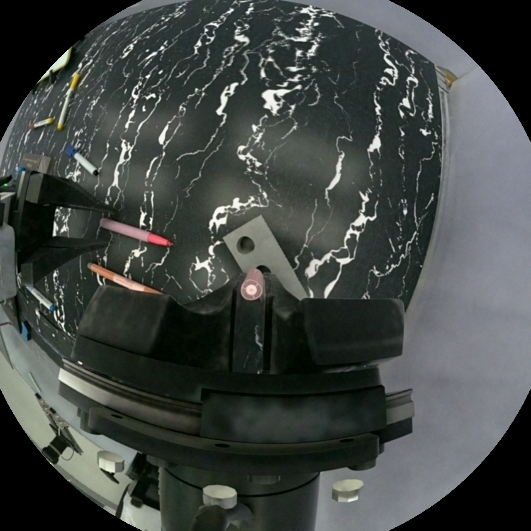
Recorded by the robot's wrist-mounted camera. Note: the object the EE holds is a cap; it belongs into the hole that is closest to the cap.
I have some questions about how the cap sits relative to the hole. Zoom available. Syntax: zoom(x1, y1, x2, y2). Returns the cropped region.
zoom(200, 240, 300, 340)
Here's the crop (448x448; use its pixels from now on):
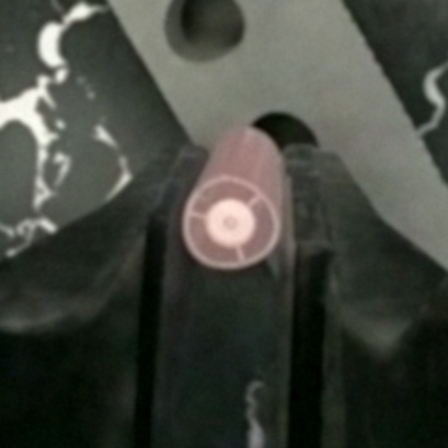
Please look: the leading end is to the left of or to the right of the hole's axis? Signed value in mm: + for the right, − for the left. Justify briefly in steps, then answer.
Leading end at [245, 160], hole at [279, 151]
Gap along the axis ≈ 6.3 mm
Pushed straight in, it lands at [247, 153]
Its miss has a component of 32.1 px to the left
Scale that way ≈ 5.65 px/mm
Offset = 32.1 / 5.65 = 5.7 mm
So: -5.7
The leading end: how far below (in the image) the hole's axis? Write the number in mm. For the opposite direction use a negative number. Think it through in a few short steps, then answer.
Leading end at [245, 160], hole at [279, 151]
Gap along the axis ≈ 6.3 mm
Pushed straight in, it lands at [247, 153]
Its miss has a component of 1.9 px toward the bottom of the picture
Scale that way ≈ 5.54 px/mm
Offset = 1.9 / 5.54 = 0.3 mm
So: 0.3
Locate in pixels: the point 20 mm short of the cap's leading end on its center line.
[238, 189]
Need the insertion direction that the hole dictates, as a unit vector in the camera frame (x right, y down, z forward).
[0.00, -0.16, 0.99]
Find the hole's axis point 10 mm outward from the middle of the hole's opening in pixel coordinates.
[278, 163]
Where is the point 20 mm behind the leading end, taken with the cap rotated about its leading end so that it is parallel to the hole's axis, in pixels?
[238, 189]
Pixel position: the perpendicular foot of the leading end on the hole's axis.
[279, 158]
